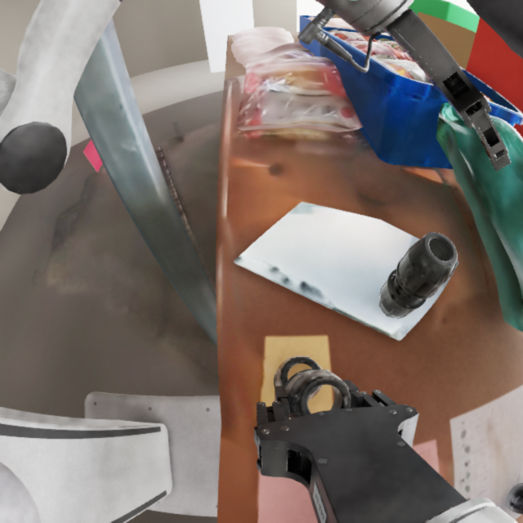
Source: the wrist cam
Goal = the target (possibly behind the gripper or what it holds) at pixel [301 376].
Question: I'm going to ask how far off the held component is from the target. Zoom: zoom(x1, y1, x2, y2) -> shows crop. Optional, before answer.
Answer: zoom(230, 320, 370, 460)
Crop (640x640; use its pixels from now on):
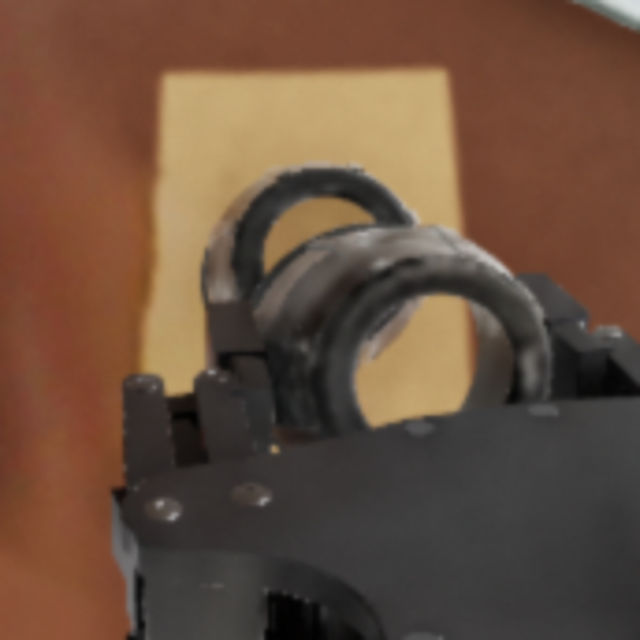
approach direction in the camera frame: [0.05, 0.53, 0.85]
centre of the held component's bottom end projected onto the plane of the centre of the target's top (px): (364, 353)
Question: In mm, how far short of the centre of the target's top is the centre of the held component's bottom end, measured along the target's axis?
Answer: Can't tell exactly when looking along the axis: roughly 0 to 15 mm. A look from the side would settle it.
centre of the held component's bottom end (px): (369, 352)
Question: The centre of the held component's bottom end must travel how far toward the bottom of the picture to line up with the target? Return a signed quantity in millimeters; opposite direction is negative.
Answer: -18.6
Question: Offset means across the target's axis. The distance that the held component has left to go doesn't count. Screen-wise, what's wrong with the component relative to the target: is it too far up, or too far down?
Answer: It's too far down on the screen.
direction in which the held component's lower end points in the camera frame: [-0.03, 0.43, 0.90]
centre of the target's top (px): (326, 255)
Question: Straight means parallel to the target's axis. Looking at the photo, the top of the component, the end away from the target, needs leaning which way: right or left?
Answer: left
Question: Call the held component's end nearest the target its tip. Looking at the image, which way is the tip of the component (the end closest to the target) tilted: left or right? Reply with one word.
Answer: left
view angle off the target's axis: 8°
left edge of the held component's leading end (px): (235, 359)
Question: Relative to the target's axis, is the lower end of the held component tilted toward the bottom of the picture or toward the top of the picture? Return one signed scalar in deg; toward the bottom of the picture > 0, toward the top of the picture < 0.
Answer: -7
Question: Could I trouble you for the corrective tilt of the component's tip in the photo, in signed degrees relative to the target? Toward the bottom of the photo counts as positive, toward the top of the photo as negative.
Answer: +7°
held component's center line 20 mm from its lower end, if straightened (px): (385, 347)
